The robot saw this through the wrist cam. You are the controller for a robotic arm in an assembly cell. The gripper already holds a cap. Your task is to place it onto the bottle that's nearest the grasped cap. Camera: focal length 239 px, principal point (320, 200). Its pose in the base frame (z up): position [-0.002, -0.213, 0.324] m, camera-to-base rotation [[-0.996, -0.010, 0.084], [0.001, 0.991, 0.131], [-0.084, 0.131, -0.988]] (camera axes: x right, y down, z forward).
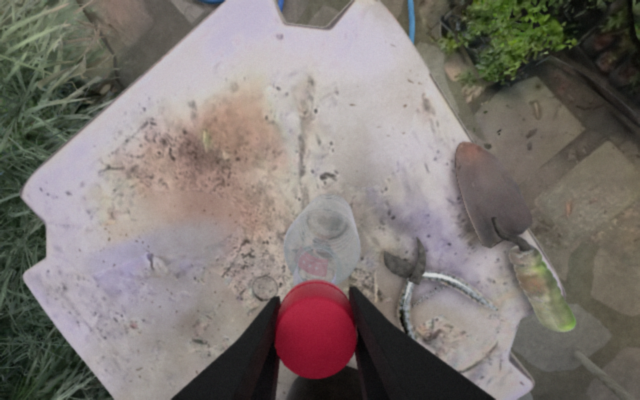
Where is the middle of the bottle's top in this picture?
(314, 280)

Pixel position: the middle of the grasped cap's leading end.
(315, 315)

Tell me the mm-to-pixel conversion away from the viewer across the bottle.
1.6

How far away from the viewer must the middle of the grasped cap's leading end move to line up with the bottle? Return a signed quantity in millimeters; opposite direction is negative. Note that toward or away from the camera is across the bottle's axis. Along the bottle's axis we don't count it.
1.3

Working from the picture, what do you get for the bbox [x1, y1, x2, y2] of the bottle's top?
[293, 259, 335, 300]

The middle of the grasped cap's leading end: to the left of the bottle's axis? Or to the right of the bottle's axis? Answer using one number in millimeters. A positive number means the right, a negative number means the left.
4.3

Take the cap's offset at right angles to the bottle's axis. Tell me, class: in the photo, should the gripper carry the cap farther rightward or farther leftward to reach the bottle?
It should carry it farther leftward.

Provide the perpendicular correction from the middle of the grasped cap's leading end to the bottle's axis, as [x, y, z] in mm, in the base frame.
[4.5, 0.5, 0.0]

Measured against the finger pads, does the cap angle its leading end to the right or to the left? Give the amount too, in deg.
0°

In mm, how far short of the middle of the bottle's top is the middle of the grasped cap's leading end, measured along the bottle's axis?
33.9 mm

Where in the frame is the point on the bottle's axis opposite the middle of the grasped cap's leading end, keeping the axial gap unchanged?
(305, 315)

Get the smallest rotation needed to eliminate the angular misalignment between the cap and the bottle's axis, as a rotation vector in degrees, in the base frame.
[-6, 6, 0]

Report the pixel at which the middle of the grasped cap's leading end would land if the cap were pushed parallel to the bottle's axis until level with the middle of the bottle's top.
(321, 279)

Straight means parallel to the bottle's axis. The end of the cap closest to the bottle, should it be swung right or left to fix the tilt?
It should be swung right.

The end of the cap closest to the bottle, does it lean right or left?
It leans left.

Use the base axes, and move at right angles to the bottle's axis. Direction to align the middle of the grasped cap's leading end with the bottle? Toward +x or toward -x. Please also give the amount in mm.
4.5 mm +x

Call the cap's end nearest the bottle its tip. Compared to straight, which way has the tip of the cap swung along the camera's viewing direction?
Away from the camera

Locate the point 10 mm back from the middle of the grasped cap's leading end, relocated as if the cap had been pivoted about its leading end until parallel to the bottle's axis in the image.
(313, 330)

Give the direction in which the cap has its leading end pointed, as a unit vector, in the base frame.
[0.10, 0.11, -0.99]

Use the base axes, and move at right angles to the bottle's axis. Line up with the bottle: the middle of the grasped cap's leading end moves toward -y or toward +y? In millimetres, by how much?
0.5 mm +y

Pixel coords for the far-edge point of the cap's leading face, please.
(309, 350)
